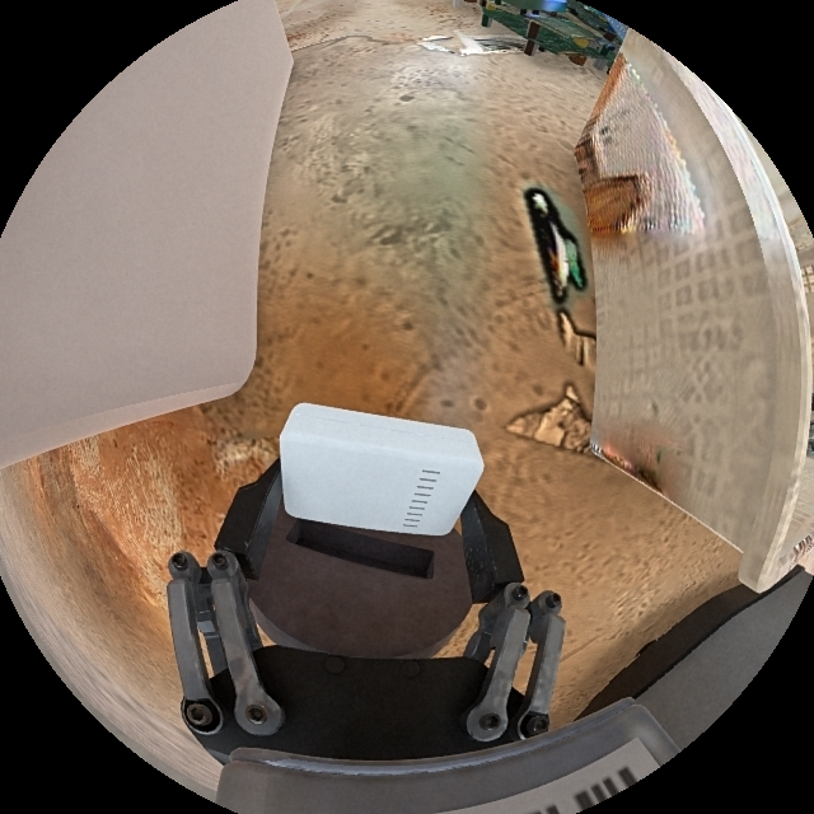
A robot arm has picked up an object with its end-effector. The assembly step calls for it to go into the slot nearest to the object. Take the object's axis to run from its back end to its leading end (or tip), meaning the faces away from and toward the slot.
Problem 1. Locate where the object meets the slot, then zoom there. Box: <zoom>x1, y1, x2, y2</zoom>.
<zoom>220, 380, 490, 650</zoom>
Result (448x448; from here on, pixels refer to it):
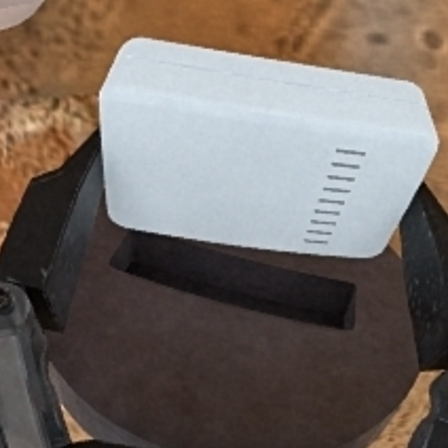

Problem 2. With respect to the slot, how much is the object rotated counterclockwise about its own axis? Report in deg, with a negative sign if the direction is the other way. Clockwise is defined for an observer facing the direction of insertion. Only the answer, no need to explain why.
11

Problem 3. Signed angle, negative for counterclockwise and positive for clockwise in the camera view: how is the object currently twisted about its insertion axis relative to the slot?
-11°

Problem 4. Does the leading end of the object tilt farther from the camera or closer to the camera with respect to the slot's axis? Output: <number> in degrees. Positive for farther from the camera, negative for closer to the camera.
15
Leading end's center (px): [247, 219]
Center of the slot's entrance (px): [234, 279]
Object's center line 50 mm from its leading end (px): [276, 90]
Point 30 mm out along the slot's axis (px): [248, 209]
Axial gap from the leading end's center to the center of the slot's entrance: 26.7 mm
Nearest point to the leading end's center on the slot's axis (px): [246, 218]
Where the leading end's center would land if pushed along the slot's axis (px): [235, 281]
